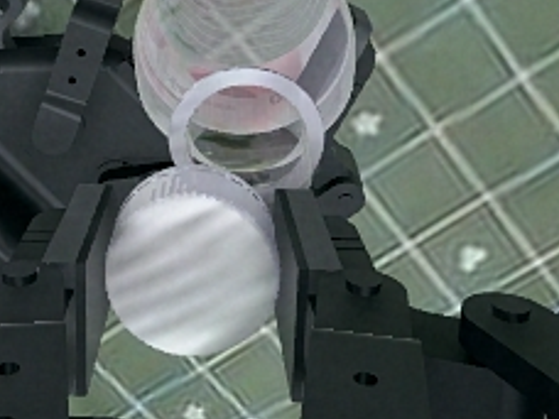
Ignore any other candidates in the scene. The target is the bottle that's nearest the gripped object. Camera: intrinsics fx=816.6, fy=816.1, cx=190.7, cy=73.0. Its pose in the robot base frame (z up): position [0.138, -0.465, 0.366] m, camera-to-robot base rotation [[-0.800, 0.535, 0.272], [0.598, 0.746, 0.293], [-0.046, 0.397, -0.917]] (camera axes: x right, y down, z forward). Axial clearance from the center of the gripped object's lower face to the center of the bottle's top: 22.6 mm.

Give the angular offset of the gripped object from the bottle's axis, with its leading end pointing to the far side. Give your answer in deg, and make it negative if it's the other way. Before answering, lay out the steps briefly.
If it were straight, the gripped object would be seen about 35° from end-on
It's seen about 23° from end-on
Its back end leans 35 - 23 = 12° to the near side, so its leading end points to the far side
Answer: 12
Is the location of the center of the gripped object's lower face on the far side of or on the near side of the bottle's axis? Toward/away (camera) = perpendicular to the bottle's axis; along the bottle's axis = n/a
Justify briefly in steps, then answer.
Leading end at x=194, y=241, bottle at x=246, y=140
Gap along the axis ≈ 22.6 mm
Pushed straight on, it lands at x=198, y=181
Its miss has a component of 42.1 px to the far side
Scale that way ≈ 4.04 px/mm
Offset = 42.1 / 4.04 = 10.4 mm
Answer: Far side
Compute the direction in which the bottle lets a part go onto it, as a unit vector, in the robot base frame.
[0.00, 0.00, -1.00]
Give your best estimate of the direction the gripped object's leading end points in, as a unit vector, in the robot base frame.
[0.14, 0.15, -0.98]
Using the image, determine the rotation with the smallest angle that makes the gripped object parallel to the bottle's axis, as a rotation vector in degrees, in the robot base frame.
[-9, 8, 0]
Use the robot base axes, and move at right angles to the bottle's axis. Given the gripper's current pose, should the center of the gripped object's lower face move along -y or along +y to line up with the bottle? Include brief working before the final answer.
Move right ≈ 10.1 mm, along [-0.80, 0.60, 0.00]
Move to the far side ≈ -10.4 mm, along [0.60, 0.80, 0.00]
y: 10.1 × 0.6 + -10.4 × 0.8 = -2.3 mm
Answer: -y
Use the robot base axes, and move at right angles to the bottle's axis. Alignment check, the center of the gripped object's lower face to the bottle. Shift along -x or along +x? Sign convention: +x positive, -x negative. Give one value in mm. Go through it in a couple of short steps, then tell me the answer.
Move right ≈ 10.1 mm, along [-0.80, 0.60, 0.00]
Move to the far side ≈ -10.4 mm, along [0.60, 0.80, 0.00]
x: 10.1 × -0.8 + -10.4 × 0.6 = -14.3 mm
Answer: -14.3
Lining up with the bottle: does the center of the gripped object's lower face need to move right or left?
Right
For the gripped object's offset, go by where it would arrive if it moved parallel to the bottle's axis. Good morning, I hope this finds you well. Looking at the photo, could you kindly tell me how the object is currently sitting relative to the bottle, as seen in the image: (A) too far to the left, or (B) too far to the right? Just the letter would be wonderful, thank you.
A
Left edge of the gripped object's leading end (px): x=113, y=239
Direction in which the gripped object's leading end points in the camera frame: [0.03, -0.20, 0.98]
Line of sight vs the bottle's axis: 28 degrees
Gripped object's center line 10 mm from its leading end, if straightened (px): x=191, y=273
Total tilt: 12 degrees
